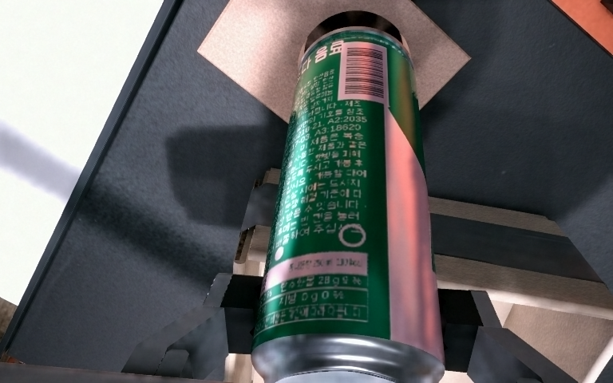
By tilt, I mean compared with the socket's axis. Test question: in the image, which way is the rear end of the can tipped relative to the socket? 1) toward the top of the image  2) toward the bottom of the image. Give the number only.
2
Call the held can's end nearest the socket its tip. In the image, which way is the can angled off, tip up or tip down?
Tip up
